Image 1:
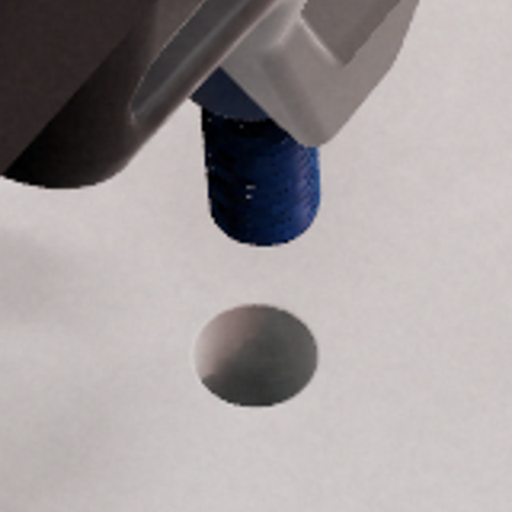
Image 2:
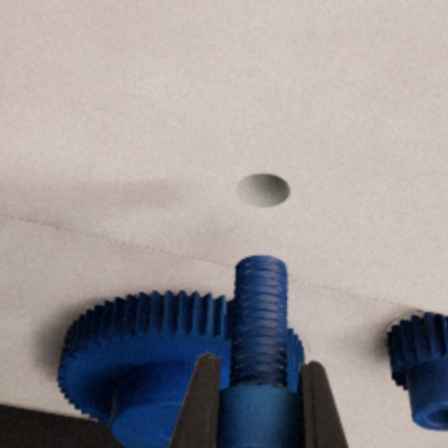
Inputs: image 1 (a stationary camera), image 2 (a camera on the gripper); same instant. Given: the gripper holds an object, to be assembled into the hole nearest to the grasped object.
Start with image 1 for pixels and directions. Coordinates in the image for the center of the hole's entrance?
(255, 355)

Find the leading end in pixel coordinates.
(265, 204)

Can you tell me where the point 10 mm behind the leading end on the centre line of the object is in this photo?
(259, 127)

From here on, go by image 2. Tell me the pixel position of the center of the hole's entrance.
(262, 191)

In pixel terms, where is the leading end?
(261, 268)

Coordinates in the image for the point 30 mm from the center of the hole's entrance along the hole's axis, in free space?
(261, 357)

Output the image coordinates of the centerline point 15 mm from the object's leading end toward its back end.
(258, 364)

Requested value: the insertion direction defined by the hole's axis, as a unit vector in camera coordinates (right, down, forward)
[0.04, -0.71, 0.71]

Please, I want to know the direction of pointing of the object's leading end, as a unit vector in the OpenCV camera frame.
[0.05, -0.76, 0.65]

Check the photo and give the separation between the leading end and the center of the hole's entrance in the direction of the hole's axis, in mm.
16

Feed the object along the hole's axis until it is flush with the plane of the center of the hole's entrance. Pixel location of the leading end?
(262, 184)

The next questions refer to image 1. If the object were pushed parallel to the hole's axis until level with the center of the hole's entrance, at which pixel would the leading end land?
(264, 336)

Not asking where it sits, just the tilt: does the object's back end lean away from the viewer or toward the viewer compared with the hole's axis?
toward

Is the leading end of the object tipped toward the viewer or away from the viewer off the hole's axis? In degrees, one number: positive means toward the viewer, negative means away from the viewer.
-3

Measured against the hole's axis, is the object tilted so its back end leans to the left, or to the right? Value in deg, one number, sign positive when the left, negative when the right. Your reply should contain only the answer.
3

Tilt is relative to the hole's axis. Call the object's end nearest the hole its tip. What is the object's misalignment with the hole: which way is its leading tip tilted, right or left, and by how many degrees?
Right, 3 degrees

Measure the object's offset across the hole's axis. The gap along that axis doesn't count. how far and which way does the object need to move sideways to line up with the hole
1 mm left

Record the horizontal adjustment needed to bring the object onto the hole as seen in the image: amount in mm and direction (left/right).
1 mm left

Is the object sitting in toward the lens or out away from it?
out

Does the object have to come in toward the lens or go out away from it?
in
